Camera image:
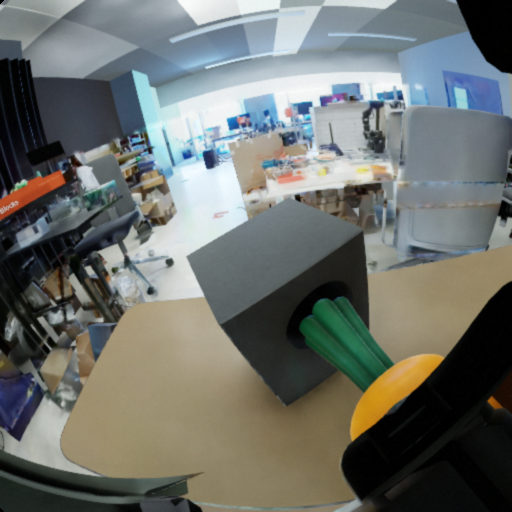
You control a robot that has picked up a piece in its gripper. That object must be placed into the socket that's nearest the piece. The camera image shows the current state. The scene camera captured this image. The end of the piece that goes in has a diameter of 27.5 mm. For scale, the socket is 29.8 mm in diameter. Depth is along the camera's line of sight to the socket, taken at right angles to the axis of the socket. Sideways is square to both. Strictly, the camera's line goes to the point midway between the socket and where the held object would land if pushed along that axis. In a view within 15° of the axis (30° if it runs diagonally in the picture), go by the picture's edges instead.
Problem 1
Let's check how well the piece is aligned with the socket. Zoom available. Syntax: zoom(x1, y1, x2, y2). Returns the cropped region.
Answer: zoom(200, 210, 430, 440)
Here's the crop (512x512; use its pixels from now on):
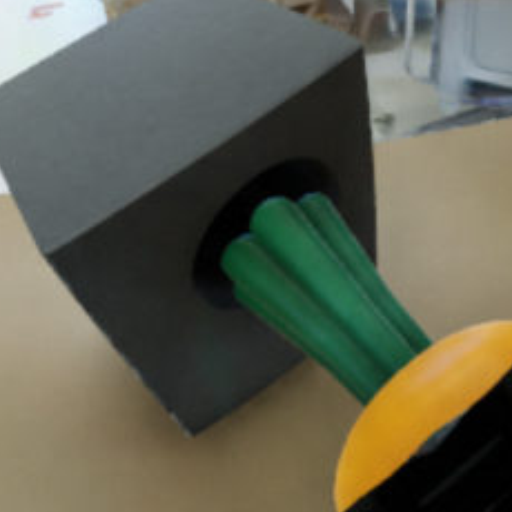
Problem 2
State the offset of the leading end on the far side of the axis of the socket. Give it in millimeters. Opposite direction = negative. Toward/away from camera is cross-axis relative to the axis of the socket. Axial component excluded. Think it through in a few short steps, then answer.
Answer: Leading end at (276,242), socket at (272,239)
Gap along the axis ≈ 3.2 mm
Pushed straight in, it lands at (263,231)
Its miss has a component of 11.8 px nearer to the camera
Scale that way ≈ 3.51 px/mm
Offset = 11.8 / 3.51 = 3.4 mm
Final answer: -3.4
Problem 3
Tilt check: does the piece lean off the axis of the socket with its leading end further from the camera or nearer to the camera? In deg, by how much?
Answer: further, 7°
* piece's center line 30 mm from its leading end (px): (401,378)
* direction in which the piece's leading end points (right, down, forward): [-0.31, -0.36, 0.88]
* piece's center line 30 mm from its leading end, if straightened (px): (417,375)
